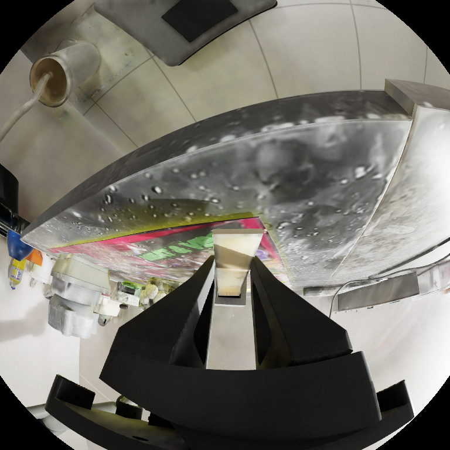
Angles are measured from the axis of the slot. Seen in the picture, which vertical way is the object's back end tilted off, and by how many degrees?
Up, 6°

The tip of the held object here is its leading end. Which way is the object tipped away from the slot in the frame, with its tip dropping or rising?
dropping
